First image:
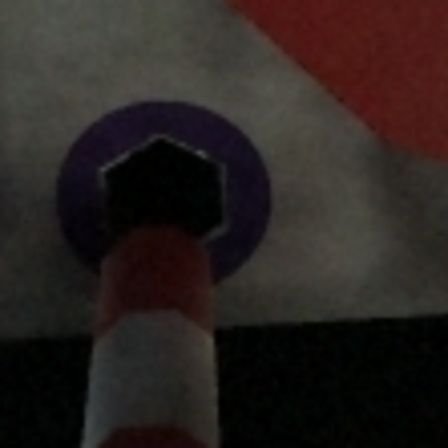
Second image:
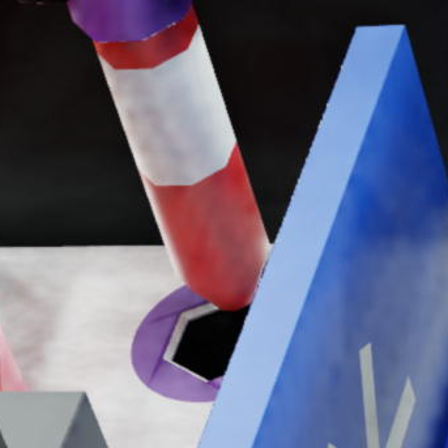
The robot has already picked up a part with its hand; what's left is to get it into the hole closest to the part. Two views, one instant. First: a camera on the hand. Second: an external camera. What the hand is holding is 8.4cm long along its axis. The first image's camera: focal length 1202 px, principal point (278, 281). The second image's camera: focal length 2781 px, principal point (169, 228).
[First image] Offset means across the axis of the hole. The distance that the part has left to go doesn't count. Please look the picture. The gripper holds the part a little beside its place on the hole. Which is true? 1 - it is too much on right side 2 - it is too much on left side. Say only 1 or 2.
2
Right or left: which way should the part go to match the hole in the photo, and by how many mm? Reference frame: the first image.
Right, 0.8 mm
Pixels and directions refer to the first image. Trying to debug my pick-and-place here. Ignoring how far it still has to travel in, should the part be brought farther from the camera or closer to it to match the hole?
Closer
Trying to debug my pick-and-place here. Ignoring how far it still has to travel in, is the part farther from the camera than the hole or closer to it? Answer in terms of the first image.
Farther
